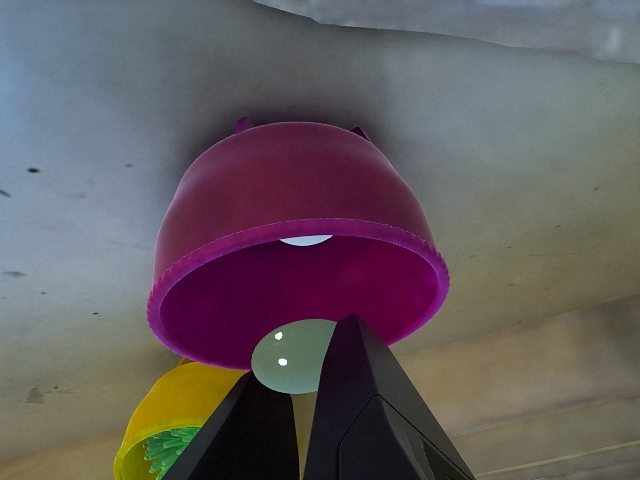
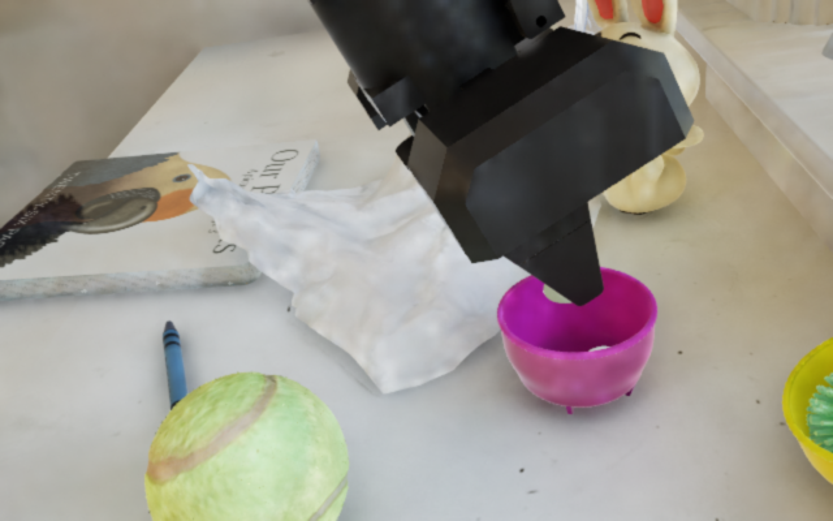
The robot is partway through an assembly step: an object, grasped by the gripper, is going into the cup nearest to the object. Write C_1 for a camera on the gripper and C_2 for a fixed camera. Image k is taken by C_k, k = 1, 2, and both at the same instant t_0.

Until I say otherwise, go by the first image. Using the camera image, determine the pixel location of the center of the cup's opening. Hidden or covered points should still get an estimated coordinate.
[302, 314]
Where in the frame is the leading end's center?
[302, 343]
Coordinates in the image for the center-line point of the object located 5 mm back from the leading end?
[307, 366]
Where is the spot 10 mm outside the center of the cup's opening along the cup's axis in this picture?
[308, 361]
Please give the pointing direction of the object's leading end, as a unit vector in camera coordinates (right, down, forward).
[-0.19, -0.74, 0.65]
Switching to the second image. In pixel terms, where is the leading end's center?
[572, 292]
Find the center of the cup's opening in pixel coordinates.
[575, 306]
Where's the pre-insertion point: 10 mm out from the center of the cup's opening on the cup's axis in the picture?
[574, 283]
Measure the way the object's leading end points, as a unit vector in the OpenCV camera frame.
[0.26, 0.88, 0.39]
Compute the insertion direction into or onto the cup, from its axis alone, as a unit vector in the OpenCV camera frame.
[0.15, 0.85, 0.51]
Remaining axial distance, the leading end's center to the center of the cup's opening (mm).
6.5 mm
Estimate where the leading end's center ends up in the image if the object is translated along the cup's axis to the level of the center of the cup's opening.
[573, 307]
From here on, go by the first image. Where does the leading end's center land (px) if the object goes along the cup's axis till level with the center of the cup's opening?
[298, 313]
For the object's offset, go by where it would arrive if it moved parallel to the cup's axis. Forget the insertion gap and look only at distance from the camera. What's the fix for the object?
Move it away from the camera.
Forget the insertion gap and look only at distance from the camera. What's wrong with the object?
Too close to the camera.
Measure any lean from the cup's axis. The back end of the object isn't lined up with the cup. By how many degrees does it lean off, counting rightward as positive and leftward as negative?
+4°
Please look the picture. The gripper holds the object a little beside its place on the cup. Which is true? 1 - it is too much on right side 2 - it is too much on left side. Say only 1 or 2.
2
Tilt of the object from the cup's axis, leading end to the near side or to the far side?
Far side
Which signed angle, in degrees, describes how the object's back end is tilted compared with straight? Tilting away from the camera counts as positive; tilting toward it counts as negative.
-8°
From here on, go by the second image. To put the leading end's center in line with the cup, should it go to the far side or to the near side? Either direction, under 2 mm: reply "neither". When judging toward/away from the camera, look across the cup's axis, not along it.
neither
